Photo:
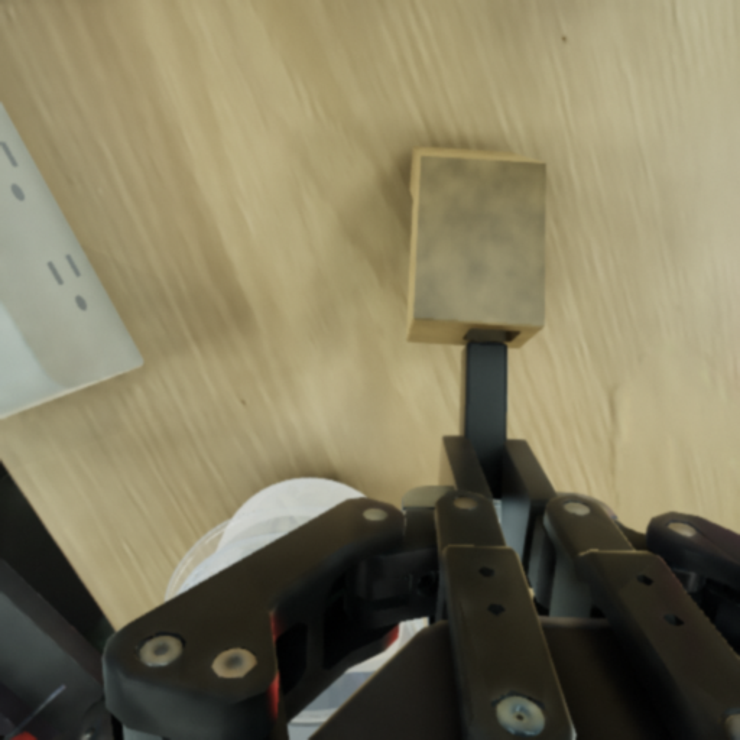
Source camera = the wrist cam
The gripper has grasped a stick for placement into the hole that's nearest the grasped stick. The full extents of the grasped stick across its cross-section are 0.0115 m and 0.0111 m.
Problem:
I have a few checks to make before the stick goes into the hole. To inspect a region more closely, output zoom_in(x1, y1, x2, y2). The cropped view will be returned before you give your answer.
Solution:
zoom_in(400, 310, 600, 510)
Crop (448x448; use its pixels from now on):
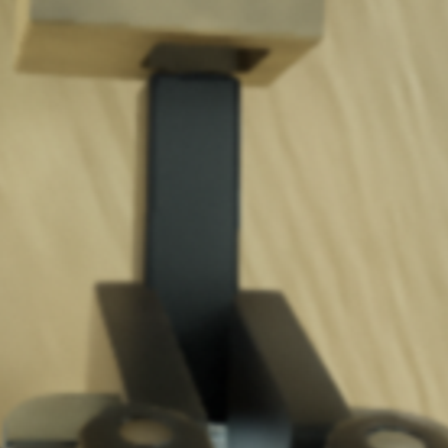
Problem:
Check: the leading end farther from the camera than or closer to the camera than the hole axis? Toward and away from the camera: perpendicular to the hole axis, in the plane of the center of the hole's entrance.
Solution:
Farther
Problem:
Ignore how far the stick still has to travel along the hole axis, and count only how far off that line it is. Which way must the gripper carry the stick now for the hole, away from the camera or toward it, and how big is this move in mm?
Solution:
Toward the camera, 7.5 mm.
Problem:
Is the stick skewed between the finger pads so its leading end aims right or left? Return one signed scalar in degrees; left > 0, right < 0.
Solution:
0
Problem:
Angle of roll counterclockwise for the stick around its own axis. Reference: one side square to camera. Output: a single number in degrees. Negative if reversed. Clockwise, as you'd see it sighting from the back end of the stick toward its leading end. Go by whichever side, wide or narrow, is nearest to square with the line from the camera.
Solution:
-10
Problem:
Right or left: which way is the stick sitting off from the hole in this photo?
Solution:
left
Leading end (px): [188, 81]
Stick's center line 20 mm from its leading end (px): [185, 241]
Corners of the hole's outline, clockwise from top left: [155, 41], [274, 48], [247, 74], [137, 67]
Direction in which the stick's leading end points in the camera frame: [0.05, -0.98, 0.18]
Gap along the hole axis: 1.1 mm
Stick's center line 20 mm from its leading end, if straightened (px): [184, 240]
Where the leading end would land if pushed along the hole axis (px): [188, 72]
